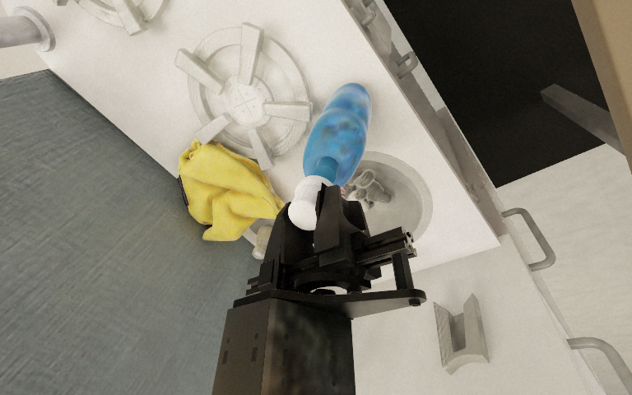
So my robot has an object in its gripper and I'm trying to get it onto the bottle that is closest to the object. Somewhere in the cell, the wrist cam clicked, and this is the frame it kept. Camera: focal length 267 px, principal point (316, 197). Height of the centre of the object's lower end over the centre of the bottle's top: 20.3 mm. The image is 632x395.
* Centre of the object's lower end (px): (317, 193)
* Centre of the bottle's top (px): (324, 175)
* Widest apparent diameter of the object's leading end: 42 px
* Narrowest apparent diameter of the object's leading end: 34 px
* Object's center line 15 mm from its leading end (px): (309, 207)
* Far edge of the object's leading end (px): (311, 209)
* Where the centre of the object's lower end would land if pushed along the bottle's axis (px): (324, 176)
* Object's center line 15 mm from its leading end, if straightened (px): (311, 209)
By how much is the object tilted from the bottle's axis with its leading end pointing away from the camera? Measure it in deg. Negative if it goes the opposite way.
1.7
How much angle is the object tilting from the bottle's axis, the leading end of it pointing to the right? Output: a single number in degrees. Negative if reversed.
4.6
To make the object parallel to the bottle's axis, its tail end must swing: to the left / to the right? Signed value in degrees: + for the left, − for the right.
-4.6
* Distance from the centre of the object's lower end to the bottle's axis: 1 mm
